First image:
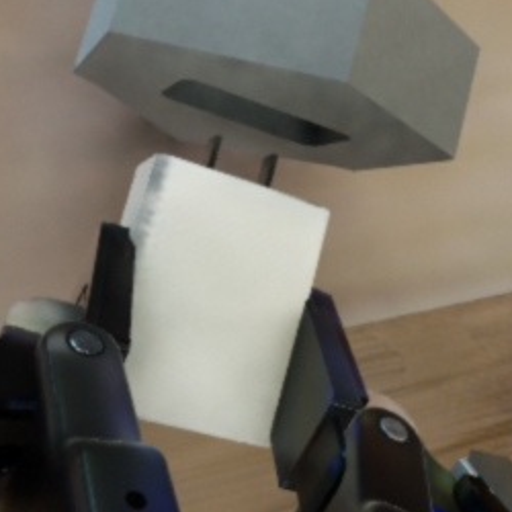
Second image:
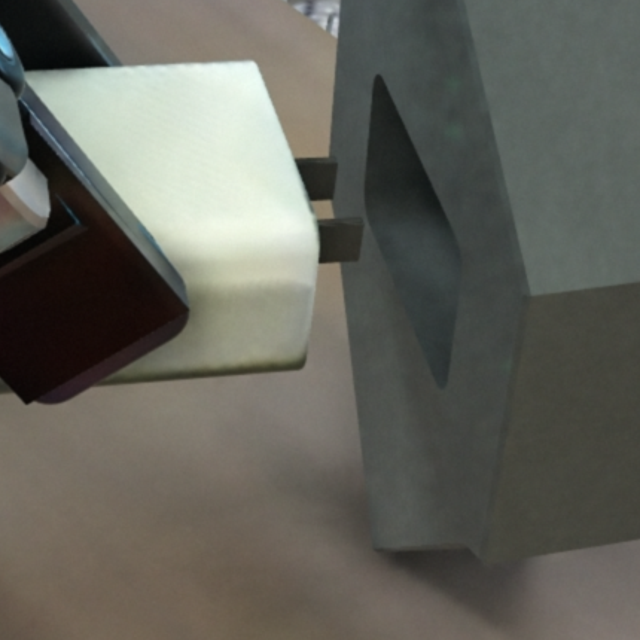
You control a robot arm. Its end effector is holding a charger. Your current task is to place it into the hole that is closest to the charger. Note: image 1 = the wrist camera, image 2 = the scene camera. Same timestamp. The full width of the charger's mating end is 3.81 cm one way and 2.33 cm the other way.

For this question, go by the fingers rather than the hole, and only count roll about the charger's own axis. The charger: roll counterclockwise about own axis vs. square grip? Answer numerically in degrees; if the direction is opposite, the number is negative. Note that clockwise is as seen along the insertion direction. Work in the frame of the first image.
-1
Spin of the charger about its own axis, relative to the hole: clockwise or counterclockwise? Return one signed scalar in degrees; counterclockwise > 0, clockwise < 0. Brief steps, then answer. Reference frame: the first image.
Across its leading end, its midline runs from (212, 136) to (274, 157)
Matched to the hole, that would run from (213, 135) to (273, 157)
So it's rolled about 2° counterclockwise
Answer: 2
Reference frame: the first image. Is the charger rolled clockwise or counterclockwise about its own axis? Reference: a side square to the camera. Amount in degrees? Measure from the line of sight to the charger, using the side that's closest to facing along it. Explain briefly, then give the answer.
Across its leading end, its midline runs from (212, 136) to (274, 157)
Square to the camera, that would run from (211, 137) to (276, 155)
So it's rolled about 16° clockwise
Answer: 16° clockwise
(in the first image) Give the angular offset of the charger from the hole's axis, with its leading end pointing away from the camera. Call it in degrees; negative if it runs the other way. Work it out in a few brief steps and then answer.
If it were straight, the charger would be seen about 80° from end-on
It's seen about 77° from end-on
Its tail end leans 80 - 77 = 3° closer to the camera, so its leading end points farther from the camera
Answer: 3
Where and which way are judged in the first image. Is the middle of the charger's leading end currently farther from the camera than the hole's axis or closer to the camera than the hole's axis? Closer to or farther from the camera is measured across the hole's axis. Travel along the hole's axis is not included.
closer
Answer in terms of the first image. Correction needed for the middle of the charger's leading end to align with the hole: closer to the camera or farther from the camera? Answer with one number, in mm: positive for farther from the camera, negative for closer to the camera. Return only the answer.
3.6
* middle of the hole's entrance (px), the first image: (254, 115)
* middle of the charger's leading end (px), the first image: (243, 146)
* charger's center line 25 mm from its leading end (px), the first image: (212, 262)
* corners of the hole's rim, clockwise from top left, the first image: (156, 94), (186, 76), (357, 138), (309, 147)
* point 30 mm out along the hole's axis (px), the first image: (216, 250)
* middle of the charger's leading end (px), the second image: (347, 208)
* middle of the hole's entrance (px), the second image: (409, 228)
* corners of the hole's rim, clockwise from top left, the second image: (375, 62), (465, 256), (444, 404), (362, 207)
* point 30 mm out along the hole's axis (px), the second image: (174, 257)
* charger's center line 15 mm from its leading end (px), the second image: (229, 215)
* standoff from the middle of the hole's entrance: 7.8 mm
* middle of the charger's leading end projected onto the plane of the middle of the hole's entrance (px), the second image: (408, 201)
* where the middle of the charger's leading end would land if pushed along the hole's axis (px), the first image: (253, 111)
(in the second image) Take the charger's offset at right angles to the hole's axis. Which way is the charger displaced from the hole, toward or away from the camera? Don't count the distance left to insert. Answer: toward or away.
toward
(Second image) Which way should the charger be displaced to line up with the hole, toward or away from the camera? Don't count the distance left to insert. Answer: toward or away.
away
